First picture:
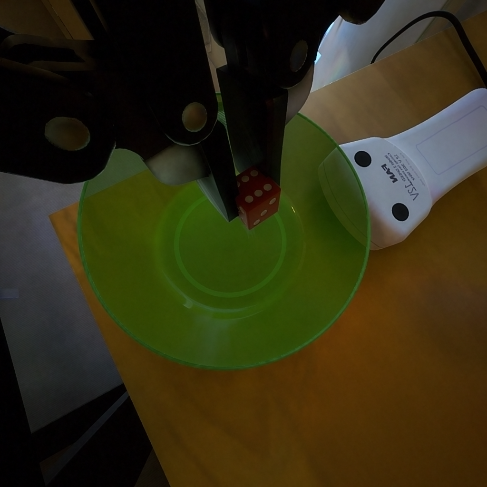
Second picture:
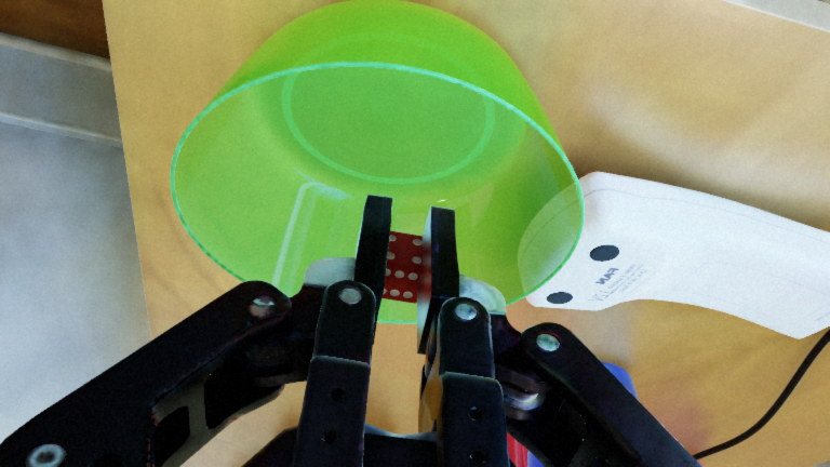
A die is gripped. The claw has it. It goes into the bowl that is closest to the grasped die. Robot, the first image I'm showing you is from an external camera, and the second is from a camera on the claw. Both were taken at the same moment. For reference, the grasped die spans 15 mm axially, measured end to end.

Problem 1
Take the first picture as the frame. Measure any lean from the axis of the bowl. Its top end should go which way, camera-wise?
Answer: Toward the camera.
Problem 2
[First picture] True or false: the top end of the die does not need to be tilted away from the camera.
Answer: True
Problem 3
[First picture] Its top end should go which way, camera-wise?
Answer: Toward the camera.
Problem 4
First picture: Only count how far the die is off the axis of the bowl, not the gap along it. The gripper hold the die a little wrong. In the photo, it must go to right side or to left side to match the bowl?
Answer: Left side
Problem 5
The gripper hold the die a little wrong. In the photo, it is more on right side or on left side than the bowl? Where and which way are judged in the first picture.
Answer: Right side
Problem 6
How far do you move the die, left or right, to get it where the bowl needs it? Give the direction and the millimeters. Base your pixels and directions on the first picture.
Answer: 9.5 mm left
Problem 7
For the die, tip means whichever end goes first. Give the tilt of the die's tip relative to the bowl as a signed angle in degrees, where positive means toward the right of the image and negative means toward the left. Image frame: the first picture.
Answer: +10°
